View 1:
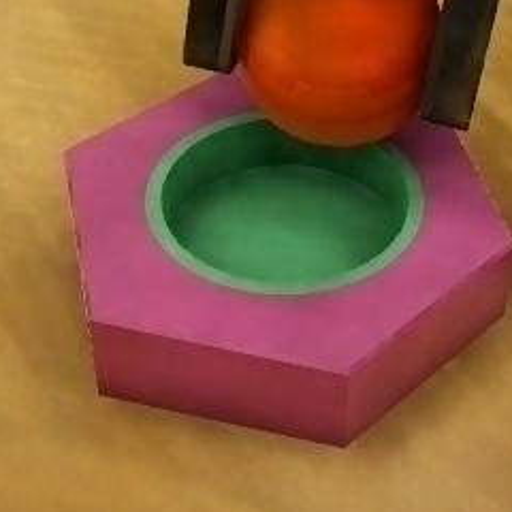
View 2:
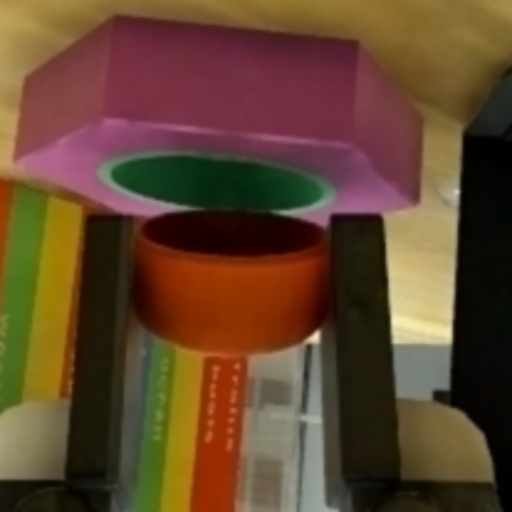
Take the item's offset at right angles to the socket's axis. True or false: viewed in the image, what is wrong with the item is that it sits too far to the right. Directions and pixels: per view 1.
True

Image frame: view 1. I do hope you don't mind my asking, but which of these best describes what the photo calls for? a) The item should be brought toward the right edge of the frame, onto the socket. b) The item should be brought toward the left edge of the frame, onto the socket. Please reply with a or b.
b

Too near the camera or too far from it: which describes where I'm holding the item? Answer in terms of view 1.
Too far from it.

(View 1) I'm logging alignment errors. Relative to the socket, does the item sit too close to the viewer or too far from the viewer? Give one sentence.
It sits too far from the viewer.

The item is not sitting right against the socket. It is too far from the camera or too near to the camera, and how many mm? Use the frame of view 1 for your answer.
Too far from the camera, by 18.3 mm.

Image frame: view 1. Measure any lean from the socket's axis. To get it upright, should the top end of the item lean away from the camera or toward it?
away

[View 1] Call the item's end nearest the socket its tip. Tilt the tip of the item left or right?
Left
